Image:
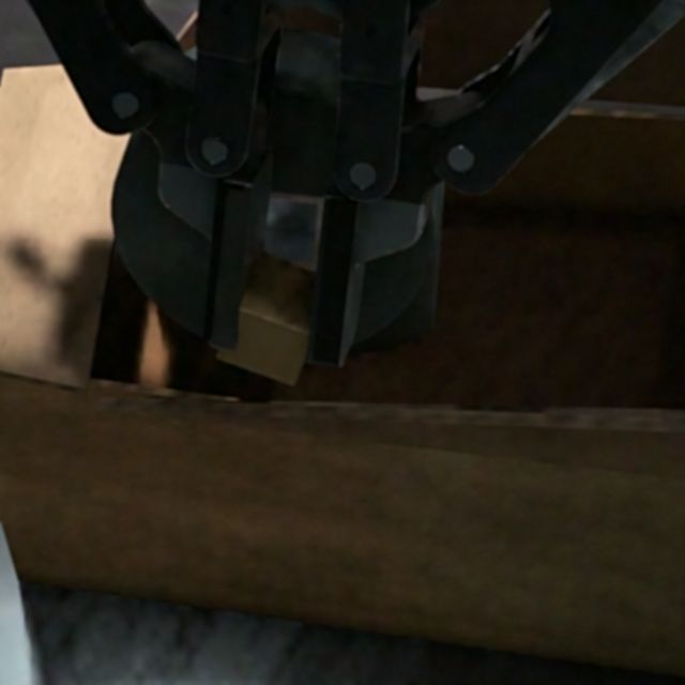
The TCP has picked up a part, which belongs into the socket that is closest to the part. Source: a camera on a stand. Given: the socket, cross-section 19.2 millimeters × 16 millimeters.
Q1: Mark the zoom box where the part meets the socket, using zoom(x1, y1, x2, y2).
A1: zoom(160, 120, 450, 410)
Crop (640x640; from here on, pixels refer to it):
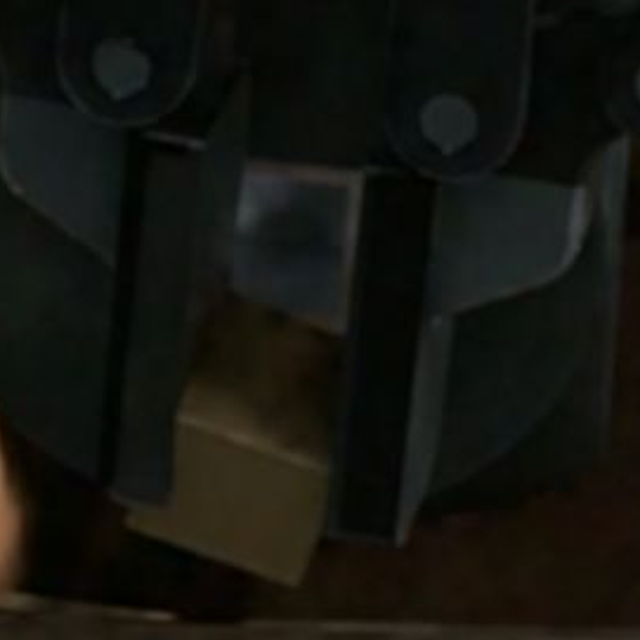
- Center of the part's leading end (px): (277, 374)
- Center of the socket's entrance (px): (247, 241)
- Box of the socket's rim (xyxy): [146, 161, 349, 319]
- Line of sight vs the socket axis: 35.9°
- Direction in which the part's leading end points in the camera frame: [0.23, -0.59, 0.77]
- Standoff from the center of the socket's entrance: 21 mm
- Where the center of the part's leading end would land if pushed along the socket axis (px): (307, 249)
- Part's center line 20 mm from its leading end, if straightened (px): (246, 504)
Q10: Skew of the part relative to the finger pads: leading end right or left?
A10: Right
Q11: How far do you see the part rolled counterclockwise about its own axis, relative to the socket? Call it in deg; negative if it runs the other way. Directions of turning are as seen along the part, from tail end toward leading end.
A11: -15.1
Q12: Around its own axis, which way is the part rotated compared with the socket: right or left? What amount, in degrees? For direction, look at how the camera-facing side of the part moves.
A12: Right, 15.1°
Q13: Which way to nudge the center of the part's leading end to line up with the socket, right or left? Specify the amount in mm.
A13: Left, 6 mm
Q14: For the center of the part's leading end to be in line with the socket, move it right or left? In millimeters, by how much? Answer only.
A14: Left, 6 mm
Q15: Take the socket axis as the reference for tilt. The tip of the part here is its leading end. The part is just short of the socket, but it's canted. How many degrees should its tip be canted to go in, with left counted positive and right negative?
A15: +6.4°
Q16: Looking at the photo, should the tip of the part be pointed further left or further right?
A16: It should be pointed further left.
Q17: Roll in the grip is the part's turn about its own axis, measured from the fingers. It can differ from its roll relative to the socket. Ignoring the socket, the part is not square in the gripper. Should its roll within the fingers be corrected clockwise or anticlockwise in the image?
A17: Anticlockwise
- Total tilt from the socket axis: 6.5°
